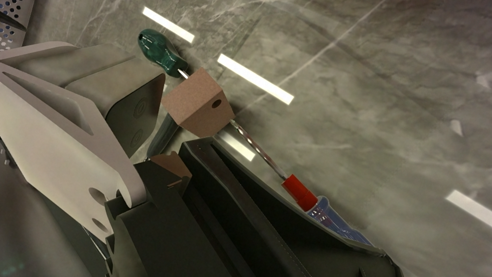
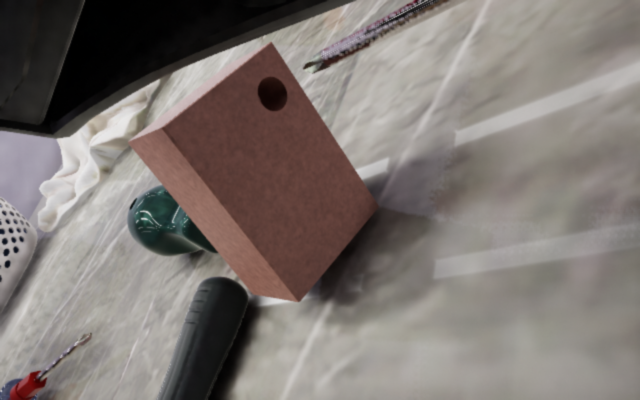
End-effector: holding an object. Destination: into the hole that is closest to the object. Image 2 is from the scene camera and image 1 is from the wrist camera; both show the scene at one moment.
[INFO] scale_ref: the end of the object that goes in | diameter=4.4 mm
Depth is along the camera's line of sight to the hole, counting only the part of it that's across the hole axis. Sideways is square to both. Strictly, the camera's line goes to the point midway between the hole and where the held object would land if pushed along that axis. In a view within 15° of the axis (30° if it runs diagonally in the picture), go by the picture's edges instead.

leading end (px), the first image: [229, 119]
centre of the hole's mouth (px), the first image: [216, 103]
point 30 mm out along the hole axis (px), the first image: [239, 130]
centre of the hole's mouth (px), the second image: [272, 93]
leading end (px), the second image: [304, 69]
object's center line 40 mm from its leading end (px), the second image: [424, 8]
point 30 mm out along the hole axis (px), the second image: [339, 67]
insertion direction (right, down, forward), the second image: [-0.60, 0.05, 0.80]
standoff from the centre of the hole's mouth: 19.0 mm
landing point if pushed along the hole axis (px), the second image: [265, 85]
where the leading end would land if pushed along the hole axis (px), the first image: [215, 102]

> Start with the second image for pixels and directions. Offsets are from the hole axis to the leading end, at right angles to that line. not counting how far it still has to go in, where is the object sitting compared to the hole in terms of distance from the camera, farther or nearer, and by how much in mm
nearer, 1.2 mm

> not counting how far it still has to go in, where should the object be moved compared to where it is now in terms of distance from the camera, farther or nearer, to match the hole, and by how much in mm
farther, 1.2 mm

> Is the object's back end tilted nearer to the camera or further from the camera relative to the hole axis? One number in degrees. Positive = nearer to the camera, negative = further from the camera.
-1

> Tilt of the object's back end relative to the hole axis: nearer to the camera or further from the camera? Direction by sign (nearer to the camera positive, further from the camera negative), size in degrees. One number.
-1

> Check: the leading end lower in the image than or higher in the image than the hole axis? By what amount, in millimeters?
higher, 2.9 mm

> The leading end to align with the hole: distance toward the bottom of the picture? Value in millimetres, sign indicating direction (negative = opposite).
2.9
